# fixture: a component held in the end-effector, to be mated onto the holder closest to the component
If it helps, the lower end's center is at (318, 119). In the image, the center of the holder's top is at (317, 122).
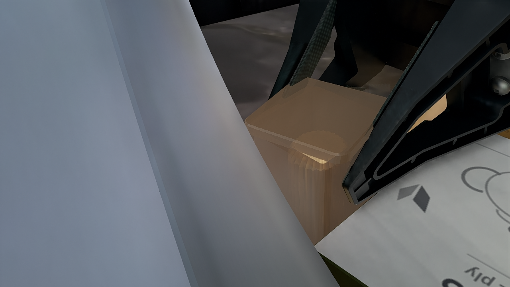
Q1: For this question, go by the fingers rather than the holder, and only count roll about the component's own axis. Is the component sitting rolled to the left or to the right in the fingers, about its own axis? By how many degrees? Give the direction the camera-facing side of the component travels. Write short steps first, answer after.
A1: Across its lower end, its midline runs from (271, 105) to (371, 135)
Square in the fingers, that would run from (278, 100) to (364, 141)
So it's rolled about 12° to the right
Answer: 12° right

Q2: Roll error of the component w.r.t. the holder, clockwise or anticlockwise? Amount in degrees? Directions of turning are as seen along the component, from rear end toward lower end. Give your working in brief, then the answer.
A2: Across its lower end, its midline runs from (271, 105) to (371, 135)
Matched to the holder, that would run from (278, 100) to (364, 141)
So it's rolled about 12° anticlockwise
Answer: 12° anticlockwise

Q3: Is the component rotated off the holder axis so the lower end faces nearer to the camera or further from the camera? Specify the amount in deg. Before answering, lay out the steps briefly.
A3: If it were straight, the component would be seen about 56° from end-on
It's seen about 56° from end-on
Its rear end leans 56 - 56 = 0°
Answer: 0°

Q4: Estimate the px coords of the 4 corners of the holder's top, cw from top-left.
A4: (239, 125), (312, 83), (398, 119), (324, 173)

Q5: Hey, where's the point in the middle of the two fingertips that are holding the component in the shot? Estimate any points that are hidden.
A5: (307, 161)

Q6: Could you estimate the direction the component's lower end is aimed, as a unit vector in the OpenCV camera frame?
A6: [0.07, 0.80, 0.59]

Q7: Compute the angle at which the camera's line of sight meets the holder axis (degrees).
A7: 56

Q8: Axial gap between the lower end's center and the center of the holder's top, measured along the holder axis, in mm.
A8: 1.8 mm

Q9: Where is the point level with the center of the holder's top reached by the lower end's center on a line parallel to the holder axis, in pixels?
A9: (318, 123)
